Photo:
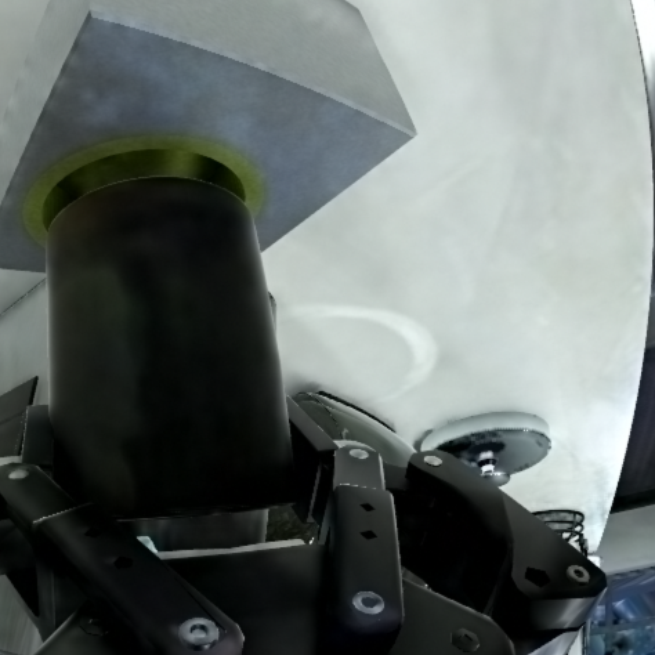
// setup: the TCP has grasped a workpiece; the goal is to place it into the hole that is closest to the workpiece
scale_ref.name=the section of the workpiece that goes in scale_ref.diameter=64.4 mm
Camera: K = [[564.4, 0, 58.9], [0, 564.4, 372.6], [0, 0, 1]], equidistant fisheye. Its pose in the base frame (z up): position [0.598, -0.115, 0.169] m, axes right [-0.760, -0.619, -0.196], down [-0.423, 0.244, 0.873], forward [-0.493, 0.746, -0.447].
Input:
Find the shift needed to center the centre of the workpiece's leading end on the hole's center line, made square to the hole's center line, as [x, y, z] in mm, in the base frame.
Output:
[-1.4, 2.3, -0.5]
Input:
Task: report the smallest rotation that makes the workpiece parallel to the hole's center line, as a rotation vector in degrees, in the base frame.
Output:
[0, -1, 0]
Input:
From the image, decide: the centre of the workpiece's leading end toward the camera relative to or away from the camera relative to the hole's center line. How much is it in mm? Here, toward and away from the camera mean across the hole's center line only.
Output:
toward, 2.6 mm
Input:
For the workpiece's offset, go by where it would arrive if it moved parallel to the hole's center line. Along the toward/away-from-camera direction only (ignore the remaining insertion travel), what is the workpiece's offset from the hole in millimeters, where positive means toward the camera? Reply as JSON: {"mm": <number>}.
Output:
{"mm": 2.6}
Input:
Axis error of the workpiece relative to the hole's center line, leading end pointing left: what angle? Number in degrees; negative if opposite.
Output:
0
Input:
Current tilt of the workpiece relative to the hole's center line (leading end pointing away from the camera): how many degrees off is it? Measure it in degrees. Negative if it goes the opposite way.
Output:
1
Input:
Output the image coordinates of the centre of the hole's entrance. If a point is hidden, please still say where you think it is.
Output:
(144, 212)
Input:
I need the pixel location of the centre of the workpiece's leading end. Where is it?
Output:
(149, 233)
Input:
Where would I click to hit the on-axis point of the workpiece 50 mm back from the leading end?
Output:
(166, 393)
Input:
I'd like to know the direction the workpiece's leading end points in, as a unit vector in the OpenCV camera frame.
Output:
[-0.04, -0.96, 0.29]
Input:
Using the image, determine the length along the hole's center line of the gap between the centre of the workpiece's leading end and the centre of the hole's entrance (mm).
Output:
9.4 mm
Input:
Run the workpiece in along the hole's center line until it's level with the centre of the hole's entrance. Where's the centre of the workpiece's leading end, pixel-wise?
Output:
(146, 208)
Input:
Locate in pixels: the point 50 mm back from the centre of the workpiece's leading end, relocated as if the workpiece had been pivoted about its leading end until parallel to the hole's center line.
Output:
(167, 393)
